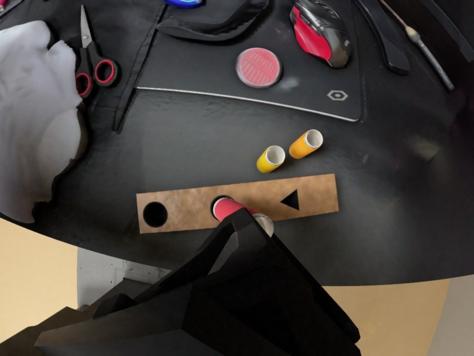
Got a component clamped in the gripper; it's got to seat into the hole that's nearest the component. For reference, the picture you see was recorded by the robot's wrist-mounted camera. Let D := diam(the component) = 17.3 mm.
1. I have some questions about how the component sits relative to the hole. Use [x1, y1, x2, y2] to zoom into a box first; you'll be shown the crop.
[170, 160, 270, 260]
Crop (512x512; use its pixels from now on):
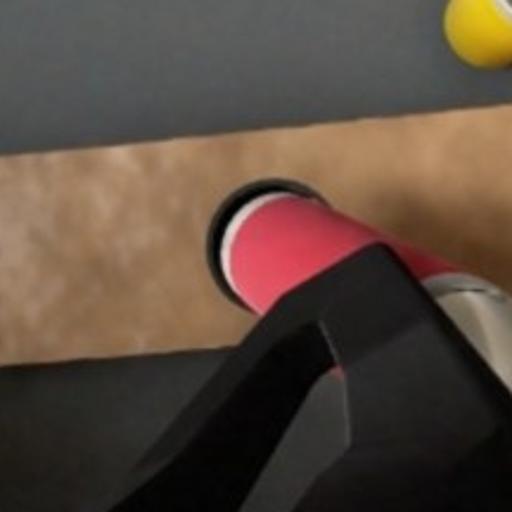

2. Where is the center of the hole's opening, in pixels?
(275,247)

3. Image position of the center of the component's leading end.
(277,250)

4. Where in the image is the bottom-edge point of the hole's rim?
(275,310)

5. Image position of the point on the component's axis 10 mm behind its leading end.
(301,265)

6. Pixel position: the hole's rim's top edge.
(275,184)

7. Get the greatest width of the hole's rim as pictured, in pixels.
127 px

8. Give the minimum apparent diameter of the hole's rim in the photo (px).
125 px

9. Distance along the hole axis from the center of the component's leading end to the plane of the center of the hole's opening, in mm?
Unclear when looking along the axis: about 16 to 38 mm. A side view would settle it.

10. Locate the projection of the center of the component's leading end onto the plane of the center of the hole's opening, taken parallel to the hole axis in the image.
(277,244)

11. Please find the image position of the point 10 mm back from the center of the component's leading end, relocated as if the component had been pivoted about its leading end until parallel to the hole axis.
(277,252)

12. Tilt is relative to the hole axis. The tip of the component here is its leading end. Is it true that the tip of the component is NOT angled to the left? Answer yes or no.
no

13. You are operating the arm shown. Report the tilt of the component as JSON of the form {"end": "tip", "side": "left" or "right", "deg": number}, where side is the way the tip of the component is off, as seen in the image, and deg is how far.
{"end": "tip", "side": "left", "deg": 19}

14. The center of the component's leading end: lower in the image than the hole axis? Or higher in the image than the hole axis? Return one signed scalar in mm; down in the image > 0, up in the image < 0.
-0.5

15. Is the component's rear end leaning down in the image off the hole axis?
yes

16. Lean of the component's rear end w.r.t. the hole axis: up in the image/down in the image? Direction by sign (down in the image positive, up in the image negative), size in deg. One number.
10
